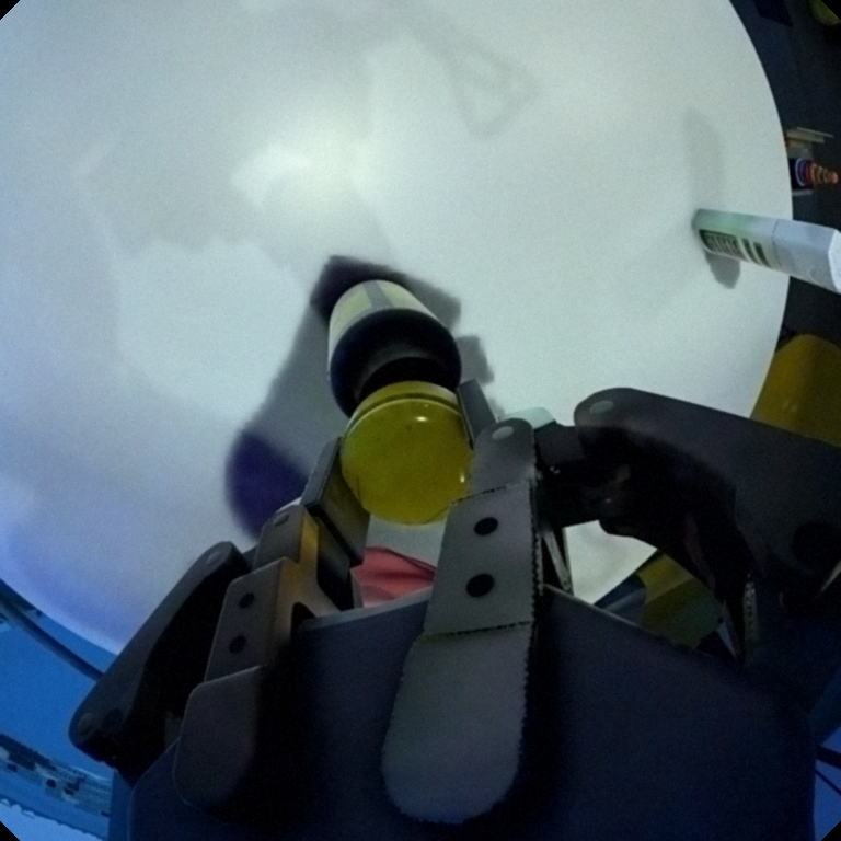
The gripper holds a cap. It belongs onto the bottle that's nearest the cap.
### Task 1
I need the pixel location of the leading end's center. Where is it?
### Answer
(413, 444)
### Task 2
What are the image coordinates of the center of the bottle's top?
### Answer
(409, 405)
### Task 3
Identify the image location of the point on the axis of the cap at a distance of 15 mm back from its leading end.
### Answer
(413, 471)
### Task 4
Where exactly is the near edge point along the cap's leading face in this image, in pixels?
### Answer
(391, 384)
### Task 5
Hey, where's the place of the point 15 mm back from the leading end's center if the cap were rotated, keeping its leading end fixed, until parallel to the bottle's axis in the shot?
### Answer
(423, 473)
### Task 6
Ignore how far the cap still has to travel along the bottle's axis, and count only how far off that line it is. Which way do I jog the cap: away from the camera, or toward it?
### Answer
toward
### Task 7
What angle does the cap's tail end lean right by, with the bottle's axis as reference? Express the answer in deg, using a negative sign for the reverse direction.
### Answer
-9
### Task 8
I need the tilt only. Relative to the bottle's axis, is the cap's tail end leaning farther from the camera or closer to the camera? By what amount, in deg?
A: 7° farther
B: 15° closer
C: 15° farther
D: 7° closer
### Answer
D
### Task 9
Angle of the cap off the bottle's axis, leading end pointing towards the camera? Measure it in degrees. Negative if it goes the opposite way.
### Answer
-7
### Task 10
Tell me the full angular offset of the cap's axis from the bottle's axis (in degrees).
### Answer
11°
